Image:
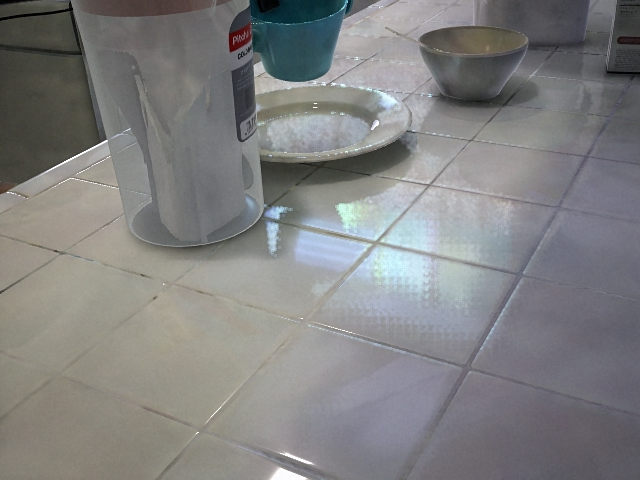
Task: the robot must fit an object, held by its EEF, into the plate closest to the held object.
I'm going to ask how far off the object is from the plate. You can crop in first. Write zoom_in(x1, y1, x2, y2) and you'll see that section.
zoom_in(160, 0, 520, 360)
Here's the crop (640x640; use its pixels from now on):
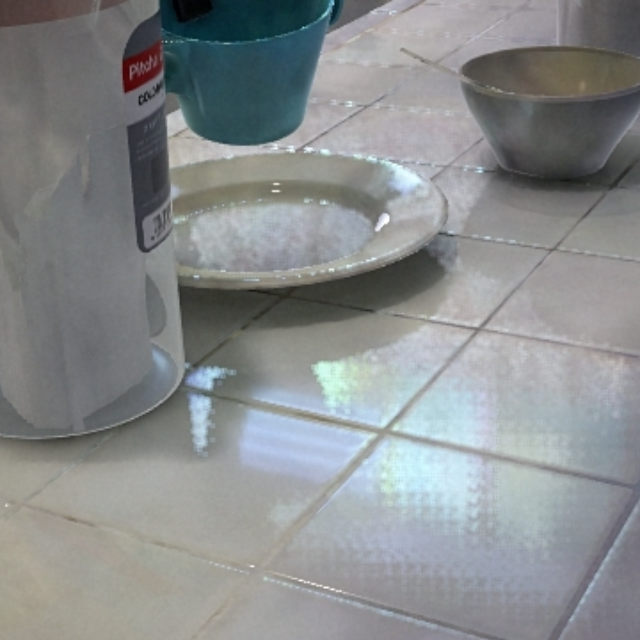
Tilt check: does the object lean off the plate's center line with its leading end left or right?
Left
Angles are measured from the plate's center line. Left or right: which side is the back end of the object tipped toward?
Right
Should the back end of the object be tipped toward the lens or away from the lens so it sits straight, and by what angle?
Away from the lens, 10°
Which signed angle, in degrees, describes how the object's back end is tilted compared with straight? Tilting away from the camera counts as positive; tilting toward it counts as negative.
-10°
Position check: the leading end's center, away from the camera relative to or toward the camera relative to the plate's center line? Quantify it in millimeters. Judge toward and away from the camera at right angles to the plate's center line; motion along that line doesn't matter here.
Unclear from this view: probably between 11.0 mm toward and 1.0 mm away. A closer look or another angle would help.
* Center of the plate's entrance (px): (264, 208)
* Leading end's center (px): (246, 118)
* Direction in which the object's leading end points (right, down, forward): [0.02, 0.78, 0.63]
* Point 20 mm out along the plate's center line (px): (262, 175)
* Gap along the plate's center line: 55.1 mm
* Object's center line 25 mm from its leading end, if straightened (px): (242, 73)
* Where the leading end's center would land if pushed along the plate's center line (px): (253, 214)
